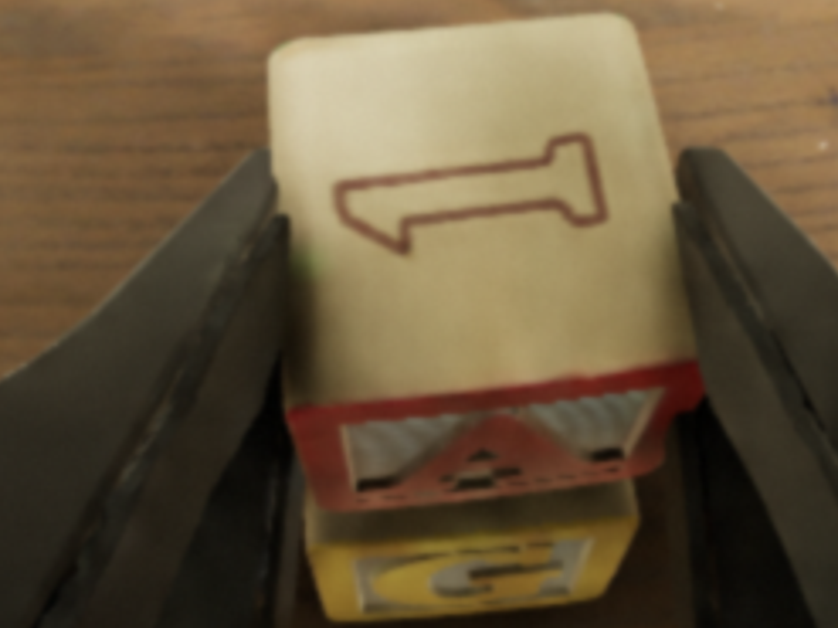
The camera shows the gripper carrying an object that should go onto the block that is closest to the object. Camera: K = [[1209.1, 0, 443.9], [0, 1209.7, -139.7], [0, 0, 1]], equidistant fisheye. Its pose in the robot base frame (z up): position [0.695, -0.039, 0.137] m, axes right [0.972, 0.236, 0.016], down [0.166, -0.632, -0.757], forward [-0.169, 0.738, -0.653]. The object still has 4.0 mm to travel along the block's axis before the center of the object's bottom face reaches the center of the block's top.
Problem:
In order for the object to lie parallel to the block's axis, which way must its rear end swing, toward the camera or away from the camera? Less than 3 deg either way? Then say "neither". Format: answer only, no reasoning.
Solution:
Away
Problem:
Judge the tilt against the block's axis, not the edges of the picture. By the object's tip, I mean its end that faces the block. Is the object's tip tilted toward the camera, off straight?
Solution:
No.
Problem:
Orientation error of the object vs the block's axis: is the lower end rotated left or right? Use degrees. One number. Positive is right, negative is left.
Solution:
0
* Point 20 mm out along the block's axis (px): (465, 286)
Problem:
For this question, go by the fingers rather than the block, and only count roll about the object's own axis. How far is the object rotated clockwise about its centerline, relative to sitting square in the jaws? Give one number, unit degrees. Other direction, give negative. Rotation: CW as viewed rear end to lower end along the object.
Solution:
-8
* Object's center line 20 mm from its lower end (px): (474, 252)
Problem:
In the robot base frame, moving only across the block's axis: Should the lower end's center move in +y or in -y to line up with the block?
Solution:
-y
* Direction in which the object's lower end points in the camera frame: [-0.02, 0.70, 0.71]
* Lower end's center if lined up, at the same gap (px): (460, 369)
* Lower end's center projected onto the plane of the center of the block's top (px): (465, 362)
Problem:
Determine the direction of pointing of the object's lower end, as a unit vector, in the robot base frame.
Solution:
[-0.02, 0.08, -1.00]
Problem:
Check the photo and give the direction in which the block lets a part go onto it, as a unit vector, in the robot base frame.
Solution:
[0.00, 0.00, -1.00]
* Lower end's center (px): (466, 344)
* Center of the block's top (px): (459, 387)
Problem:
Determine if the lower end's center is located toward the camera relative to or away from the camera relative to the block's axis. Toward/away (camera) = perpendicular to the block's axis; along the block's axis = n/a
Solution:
Away
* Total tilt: 5 deg
